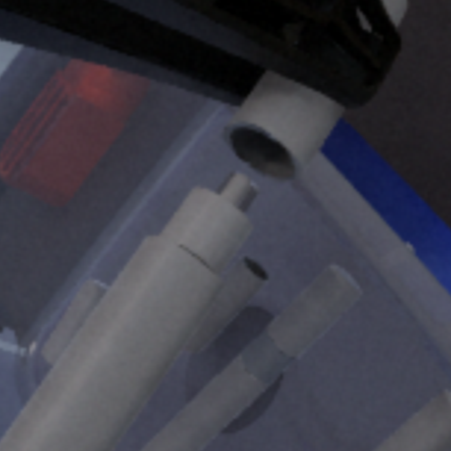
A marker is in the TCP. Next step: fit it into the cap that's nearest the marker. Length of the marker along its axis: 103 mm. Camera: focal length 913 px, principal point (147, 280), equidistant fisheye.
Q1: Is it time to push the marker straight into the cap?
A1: Not yet. Swing the marker's tail end 5 degrees nearer to the camera, pivoting on its leading end. Then push it straight in.
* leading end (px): (246, 175)
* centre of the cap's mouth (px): (262, 153)
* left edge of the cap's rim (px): (230, 131)
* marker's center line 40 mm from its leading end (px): (84, 405)
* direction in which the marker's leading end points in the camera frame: [0.57, -0.80, 0.18]
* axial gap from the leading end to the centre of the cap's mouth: 4 mm
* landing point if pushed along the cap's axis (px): (261, 153)
